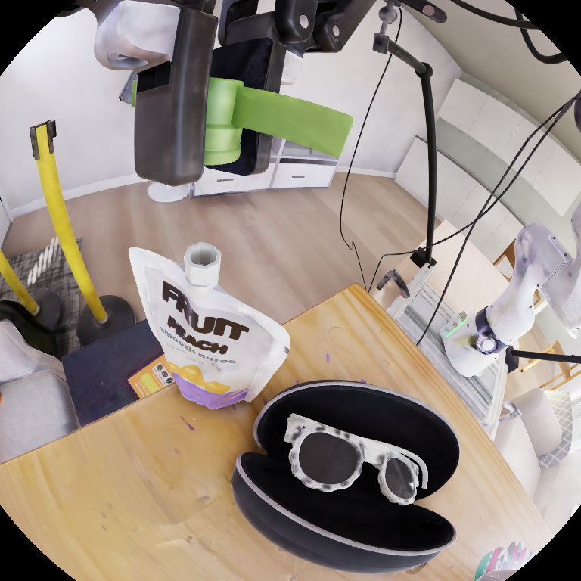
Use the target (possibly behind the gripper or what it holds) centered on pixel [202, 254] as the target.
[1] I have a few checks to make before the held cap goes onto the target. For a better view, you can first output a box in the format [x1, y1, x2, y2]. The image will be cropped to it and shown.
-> [110, 60, 390, 340]
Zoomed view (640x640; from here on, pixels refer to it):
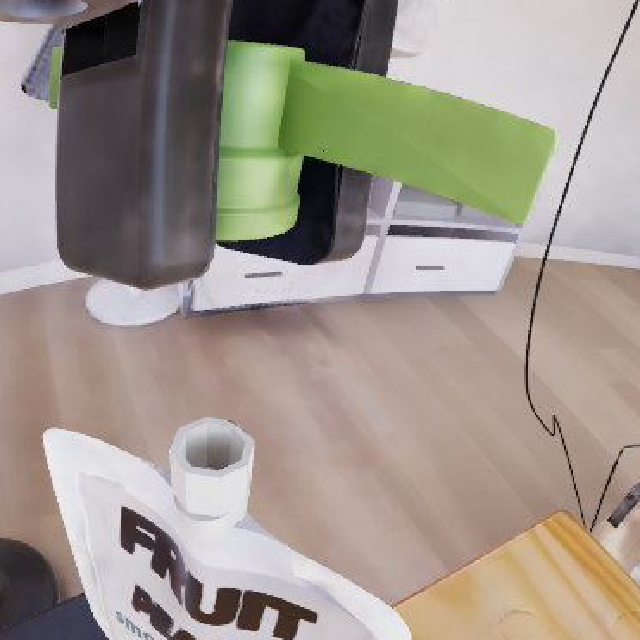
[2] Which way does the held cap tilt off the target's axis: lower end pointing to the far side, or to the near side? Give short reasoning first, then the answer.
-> If it were straight, the held cap would be seen about 68° from end-on
It's seen about 72° from end-on
Its back end leans 72 - 68 = 4° to the far side, so its lower end points to the near side
Final answer: Near side
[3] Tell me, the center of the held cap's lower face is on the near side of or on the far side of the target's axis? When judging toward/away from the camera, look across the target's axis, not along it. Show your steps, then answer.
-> Lower end at [216, 215], target at [212, 445]
Gap along the axis ≈ 33.4 mm
Pushed straight on, it lands at [201, 431]
Its miss has a component of 14.4 px to the far side
Scale that way ≈ 4.78 px/mm
Offset = 14.4 / 4.78 = 3.0 mm
Final answer: Far side
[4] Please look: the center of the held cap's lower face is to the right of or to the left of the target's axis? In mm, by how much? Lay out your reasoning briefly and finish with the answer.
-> Lower end at [216, 215], target at [212, 445]
Gap along the axis ≈ 33.4 mm
Pushed straight on, it lands at [201, 431]
Its miss has a component of 11.5 px left
Scale that way ≈ 6.74 px/mm
Offset = 11.5 / 6.74 = 1.7 mm
Final answer: Left, 1.7 mm
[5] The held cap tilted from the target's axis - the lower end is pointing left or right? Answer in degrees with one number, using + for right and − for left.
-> 1
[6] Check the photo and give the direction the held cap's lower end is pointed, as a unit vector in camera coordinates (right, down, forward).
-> [-0.25, 0.66, 0.71]
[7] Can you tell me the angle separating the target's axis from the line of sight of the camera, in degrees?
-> 45°
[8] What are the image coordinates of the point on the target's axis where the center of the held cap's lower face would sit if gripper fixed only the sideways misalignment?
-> [230, 226]
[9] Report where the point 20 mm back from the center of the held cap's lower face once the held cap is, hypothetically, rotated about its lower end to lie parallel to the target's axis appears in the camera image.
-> [244, 41]
